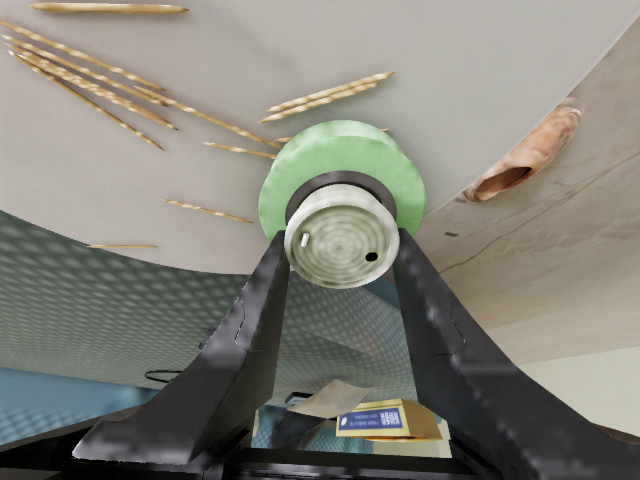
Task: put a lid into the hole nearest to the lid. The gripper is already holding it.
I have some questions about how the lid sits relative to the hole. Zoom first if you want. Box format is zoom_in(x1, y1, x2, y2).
zoom_in(220, 90, 420, 290)
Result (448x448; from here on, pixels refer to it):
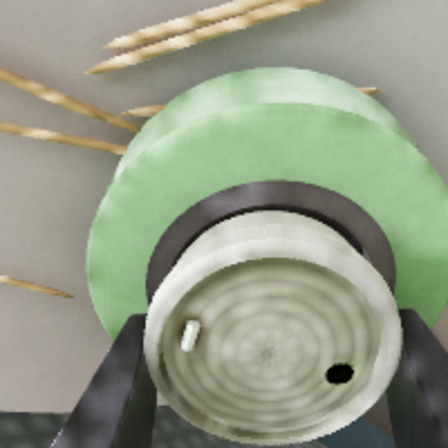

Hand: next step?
Swing the lid's rear end 9° away from the viewer, pivoting on its leading end. Move the lid 0.45 cm away from the viewer. Then guide it straight in.

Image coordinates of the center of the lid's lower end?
(267, 308)

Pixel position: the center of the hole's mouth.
(268, 298)

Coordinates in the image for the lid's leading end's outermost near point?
(259, 210)

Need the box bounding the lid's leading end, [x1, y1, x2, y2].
[167, 210, 369, 384]

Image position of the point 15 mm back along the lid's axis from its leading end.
(269, 345)

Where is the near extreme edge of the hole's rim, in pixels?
(261, 205)

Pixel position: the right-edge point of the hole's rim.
(372, 289)

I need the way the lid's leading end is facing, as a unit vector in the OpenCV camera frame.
[0.04, -0.57, 0.82]

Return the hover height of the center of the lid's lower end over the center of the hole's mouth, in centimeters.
0.92

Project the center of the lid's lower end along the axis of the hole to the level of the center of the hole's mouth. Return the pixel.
(265, 284)

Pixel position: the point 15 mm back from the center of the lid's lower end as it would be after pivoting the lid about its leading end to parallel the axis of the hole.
(270, 354)

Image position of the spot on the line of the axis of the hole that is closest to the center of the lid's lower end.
(270, 322)
